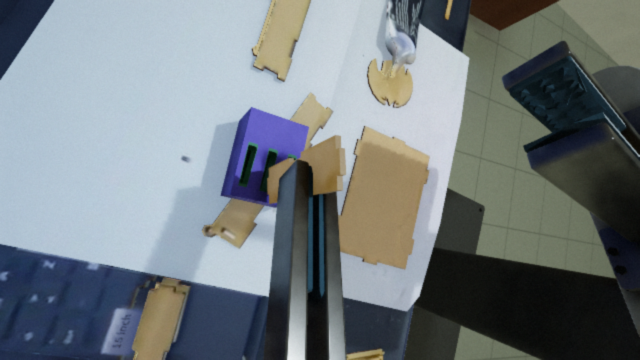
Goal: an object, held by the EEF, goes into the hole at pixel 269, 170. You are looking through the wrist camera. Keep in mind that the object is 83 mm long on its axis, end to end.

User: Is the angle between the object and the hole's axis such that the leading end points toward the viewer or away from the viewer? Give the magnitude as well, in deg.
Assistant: Toward, 3 degrees

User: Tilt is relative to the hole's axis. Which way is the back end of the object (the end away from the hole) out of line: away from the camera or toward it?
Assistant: Away from the camera

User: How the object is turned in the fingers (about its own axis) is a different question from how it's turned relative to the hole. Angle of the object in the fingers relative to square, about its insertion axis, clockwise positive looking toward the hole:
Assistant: -12°

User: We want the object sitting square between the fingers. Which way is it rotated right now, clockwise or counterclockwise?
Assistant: Right now it's rotated counterclockwise, by 12°.

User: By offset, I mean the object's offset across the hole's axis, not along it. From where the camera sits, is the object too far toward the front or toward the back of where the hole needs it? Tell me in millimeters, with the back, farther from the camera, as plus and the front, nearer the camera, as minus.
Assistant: -2.8 mm

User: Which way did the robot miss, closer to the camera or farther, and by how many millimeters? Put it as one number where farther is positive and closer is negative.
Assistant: -2.8 mm

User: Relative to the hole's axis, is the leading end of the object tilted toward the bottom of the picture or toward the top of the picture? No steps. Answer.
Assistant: Down

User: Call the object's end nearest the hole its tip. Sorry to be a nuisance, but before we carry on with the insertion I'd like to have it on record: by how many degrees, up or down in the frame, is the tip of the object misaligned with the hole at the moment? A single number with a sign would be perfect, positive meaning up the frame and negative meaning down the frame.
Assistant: -3°

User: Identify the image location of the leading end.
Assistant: [269, 186]

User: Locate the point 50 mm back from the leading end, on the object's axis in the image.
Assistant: [304, 174]

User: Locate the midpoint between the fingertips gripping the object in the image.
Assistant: [306, 175]

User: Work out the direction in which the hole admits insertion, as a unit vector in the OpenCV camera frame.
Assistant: [-0.43, 0.06, 0.90]

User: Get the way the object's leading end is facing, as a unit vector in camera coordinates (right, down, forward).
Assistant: [-0.46, 0.13, 0.88]

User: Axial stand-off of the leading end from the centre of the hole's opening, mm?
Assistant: 2.7 mm

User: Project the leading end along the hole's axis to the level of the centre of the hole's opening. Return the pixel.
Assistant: [268, 186]
